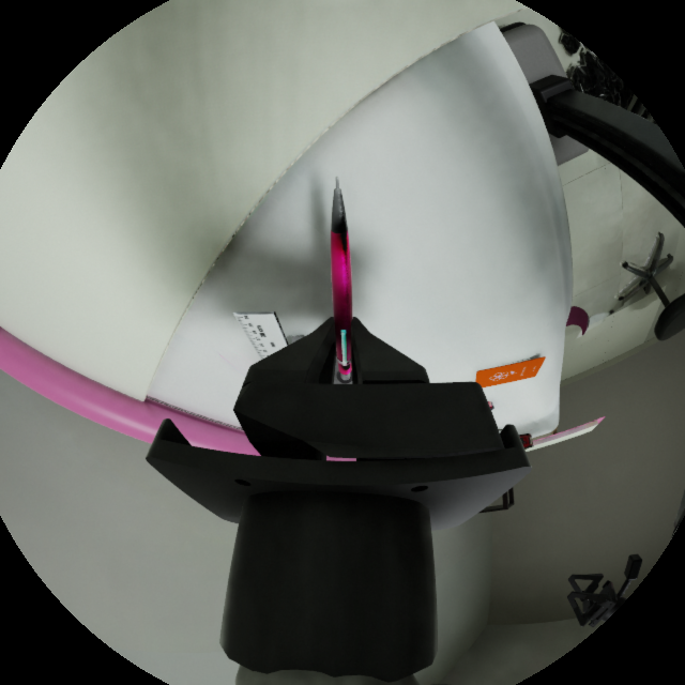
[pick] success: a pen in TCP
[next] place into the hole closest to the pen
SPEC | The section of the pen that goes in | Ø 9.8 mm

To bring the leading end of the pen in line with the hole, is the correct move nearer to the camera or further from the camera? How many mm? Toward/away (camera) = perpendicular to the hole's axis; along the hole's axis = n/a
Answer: 1 mm further

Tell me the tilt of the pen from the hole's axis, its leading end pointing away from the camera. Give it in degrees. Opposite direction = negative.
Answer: 4

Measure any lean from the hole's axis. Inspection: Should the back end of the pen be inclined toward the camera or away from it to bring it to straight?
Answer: The back end should be inclined 4° away from the camera.

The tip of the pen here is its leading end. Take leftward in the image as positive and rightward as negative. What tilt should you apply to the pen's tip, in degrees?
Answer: 9°

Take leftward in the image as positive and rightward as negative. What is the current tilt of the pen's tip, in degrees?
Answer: -9°
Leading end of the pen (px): [345, 376]
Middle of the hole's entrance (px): [345, 375]
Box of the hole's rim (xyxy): [336, 368, 353, 383]
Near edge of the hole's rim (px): [342, 383]
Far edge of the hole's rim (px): [347, 368]
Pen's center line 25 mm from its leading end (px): [344, 360]
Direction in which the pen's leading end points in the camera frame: [0.03, 0.53, 0.85]
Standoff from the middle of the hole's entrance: 2 mm
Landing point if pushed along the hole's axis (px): [345, 377]
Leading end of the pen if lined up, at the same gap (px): [345, 374]
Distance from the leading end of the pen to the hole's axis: 2 mm
